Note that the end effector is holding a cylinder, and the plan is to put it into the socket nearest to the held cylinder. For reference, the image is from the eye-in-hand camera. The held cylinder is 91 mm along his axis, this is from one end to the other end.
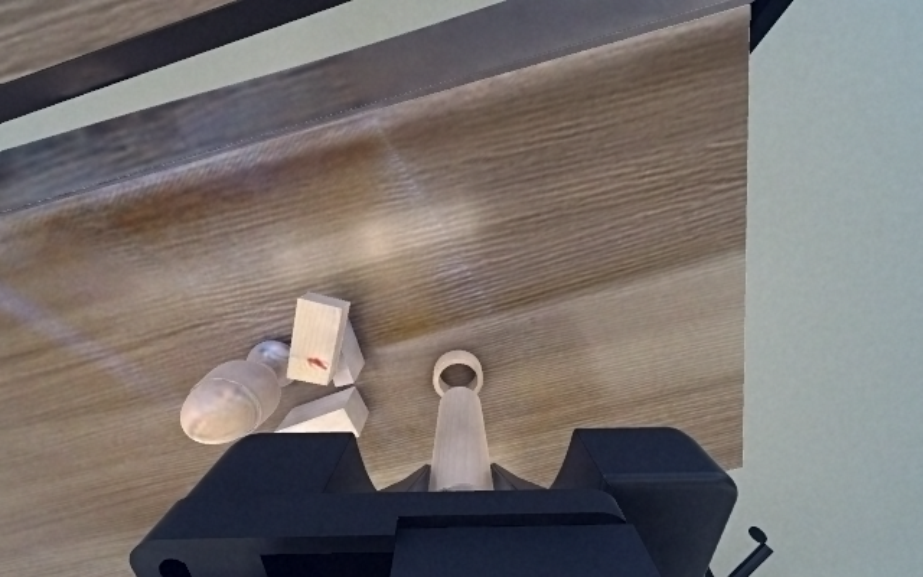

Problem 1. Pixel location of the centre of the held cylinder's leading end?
[460, 406]
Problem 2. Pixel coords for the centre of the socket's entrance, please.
[458, 380]
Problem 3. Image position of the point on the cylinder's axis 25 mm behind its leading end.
[460, 426]
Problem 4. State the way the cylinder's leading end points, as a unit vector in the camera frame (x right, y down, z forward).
[-0.01, -0.10, 1.00]
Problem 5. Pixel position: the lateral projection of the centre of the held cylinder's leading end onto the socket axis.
[459, 406]
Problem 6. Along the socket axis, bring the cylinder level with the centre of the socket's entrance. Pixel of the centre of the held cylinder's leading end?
[458, 380]
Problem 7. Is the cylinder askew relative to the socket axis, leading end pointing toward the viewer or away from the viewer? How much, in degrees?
10° away
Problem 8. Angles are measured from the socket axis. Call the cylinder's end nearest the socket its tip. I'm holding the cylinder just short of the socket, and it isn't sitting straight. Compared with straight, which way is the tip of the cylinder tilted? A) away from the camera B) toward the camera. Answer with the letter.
A
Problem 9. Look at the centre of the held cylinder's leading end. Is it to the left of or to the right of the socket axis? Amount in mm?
0 mm
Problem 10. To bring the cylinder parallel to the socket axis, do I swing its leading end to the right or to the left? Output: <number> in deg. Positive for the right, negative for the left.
-1
